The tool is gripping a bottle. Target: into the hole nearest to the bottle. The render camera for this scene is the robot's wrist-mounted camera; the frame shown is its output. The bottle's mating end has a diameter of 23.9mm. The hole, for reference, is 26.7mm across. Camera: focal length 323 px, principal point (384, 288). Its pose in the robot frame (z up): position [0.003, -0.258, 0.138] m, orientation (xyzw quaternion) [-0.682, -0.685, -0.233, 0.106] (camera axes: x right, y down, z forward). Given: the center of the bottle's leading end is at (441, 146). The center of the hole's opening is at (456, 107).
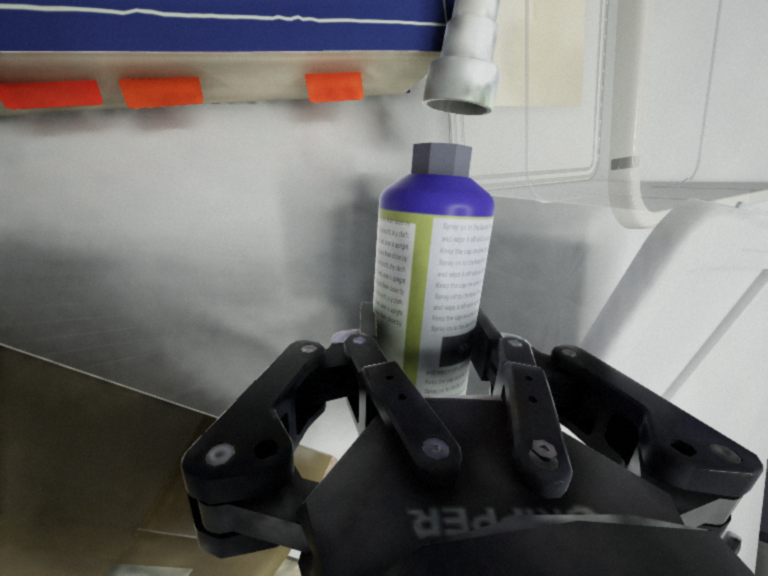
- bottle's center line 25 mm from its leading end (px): (435, 207)
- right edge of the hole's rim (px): (487, 111)
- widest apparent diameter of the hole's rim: 62 px
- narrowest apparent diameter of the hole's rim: 13 px
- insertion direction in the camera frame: [0.14, -0.93, -0.34]
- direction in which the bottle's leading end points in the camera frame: [0.06, -0.95, -0.30]
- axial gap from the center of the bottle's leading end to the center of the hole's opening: 17.8 mm
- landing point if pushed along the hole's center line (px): (450, 99)
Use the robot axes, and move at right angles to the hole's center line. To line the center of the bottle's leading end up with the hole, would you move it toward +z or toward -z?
-z
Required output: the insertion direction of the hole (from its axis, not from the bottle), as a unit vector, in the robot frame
[-0.98, 0.00, 0.20]
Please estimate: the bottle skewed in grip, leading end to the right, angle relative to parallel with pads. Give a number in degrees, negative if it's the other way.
1
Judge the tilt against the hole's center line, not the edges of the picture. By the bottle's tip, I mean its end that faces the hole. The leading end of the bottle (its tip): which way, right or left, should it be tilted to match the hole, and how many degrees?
Right, 5°
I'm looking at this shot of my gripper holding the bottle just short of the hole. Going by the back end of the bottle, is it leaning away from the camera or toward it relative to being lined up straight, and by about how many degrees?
Toward the camera, 2°
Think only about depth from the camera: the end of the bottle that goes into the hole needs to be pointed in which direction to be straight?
Toward the camera
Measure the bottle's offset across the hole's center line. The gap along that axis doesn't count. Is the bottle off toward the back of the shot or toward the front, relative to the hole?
Toward the front
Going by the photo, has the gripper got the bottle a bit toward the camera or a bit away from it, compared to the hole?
A bit toward the camera, 14.1 mm.
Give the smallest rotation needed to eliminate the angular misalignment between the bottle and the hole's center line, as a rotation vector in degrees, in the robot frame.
[-1, 4, -3]
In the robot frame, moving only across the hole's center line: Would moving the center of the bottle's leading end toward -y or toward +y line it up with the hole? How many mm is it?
10.8 mm +y
